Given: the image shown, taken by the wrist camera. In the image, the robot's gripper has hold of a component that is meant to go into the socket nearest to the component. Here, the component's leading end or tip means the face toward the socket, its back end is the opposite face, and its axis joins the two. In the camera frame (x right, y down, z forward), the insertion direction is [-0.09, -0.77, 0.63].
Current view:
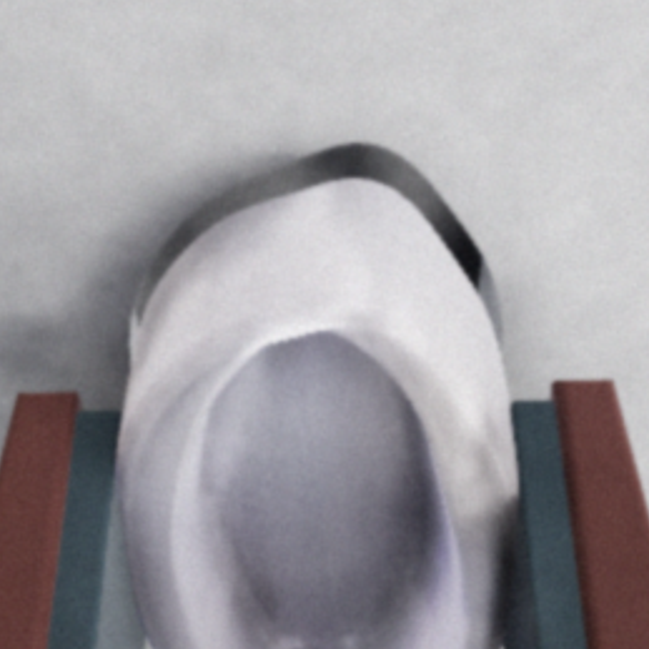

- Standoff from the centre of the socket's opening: 6 mm
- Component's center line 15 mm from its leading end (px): (320, 577)
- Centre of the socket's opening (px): (319, 391)
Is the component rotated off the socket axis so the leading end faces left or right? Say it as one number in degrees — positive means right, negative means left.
5
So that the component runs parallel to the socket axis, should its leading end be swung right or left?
Left
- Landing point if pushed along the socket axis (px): (314, 374)
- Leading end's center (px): (320, 427)
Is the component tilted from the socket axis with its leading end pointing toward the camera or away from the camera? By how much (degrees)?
Away, 2 degrees
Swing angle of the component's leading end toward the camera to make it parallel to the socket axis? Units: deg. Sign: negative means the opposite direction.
2
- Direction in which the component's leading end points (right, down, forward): [-0.01, -0.75, 0.66]
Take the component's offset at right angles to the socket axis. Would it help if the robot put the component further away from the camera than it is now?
Yes
